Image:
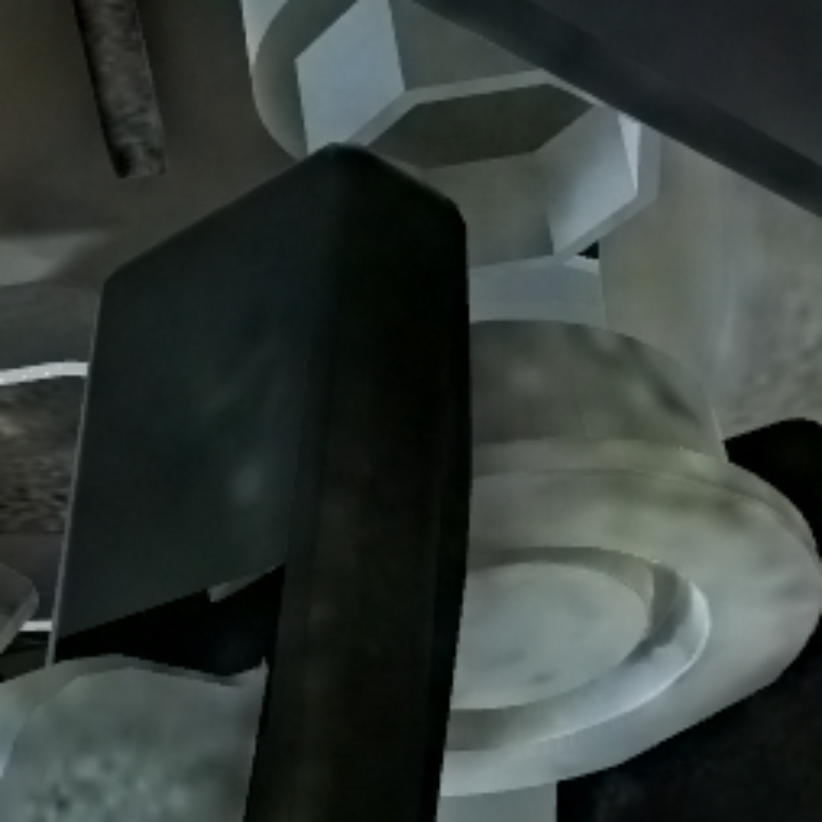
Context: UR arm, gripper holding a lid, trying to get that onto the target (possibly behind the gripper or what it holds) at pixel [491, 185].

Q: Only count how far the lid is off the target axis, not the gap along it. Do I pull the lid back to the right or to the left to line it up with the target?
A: right
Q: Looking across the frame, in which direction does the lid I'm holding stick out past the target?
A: To the left.
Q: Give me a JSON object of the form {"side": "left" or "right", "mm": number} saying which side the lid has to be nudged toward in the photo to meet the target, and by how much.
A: {"side": "right", "mm": 4.0}
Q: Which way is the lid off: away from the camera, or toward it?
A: toward
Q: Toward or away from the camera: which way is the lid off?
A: Toward the camera
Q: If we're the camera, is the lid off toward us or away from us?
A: toward us
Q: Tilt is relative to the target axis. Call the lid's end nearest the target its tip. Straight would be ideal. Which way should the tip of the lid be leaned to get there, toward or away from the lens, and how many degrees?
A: Toward the lens, 9°
